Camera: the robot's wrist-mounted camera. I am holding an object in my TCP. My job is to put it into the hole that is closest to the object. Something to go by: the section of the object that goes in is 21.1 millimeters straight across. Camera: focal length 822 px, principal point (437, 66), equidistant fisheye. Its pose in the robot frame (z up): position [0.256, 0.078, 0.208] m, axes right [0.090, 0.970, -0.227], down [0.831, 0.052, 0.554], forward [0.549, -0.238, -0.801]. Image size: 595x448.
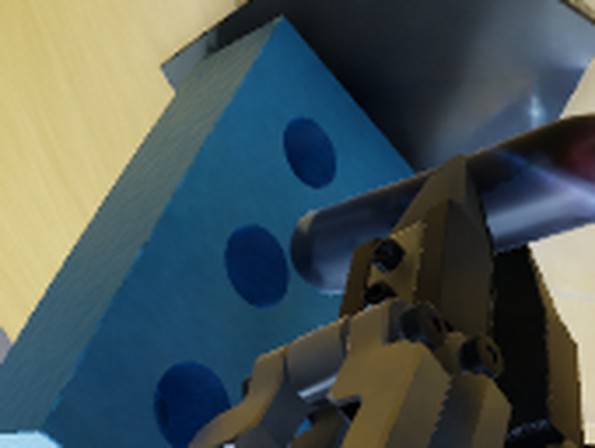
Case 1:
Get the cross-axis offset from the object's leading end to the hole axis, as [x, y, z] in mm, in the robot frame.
[-1.1, -0.6, -1.1]
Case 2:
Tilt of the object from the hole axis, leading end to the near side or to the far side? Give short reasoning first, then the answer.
Leading end at (313, 255)
50 mm back along its center line: (475, 206)
If it were straight, that would be at (486, 201)
The difference has a component of 11.2 px to the near side
At about 2.32 px/mm, that's 11.2 / 2.32 = 4.8 mm
Its back end leans asin(4.8 / 50) = 6° that way, so its leading end points to the far side
=> Far side
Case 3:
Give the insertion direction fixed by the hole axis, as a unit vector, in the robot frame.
[0.48, -0.88, 0.00]
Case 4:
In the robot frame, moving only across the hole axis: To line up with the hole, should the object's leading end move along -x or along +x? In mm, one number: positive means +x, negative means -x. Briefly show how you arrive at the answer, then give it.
Move toward the bottom of the picture ≈ -1.7 mm, along [0.71, 0.39, 0.58]
Move to the far side ≈ 0.1 mm, along [0.51, 0.28, -0.81]
x: -1.7 × 0.71 + 0.1 × 0.51 = -1.2 mm
=> -1.2
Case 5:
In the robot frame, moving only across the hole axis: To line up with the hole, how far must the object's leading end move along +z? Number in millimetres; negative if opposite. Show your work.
Move toward the bottom of the picture ≈ -1.7 mm, along [0.71, 0.39, 0.58]
Move to the far side ≈ 0.1 mm, along [0.51, 0.28, -0.81]
z: -1.7 × 0.58 + 0.1 × -0.81 = -1.1 mm
=> -1.1
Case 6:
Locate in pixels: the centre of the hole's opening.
(258, 265)
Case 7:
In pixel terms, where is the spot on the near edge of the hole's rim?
(227, 274)
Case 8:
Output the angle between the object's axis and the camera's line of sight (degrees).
43°
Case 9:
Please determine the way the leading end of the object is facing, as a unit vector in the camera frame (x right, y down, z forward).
[-0.76, 0.35, 0.55]
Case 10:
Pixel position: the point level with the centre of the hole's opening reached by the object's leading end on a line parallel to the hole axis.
(259, 272)
